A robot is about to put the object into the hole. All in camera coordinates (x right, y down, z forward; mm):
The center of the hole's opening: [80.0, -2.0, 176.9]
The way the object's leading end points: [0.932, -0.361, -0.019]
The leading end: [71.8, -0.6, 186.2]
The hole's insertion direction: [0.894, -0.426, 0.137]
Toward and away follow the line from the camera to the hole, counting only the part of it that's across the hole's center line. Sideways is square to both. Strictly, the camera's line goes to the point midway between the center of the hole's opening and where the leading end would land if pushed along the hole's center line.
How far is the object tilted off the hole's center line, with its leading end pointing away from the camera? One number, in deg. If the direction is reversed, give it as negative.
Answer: -8

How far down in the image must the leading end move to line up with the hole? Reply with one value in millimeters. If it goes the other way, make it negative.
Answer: +4.0

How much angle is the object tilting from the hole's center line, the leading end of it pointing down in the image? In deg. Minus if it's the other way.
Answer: +6

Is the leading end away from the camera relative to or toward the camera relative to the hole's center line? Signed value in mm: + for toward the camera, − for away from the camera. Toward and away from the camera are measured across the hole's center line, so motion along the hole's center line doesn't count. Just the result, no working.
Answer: -9.7
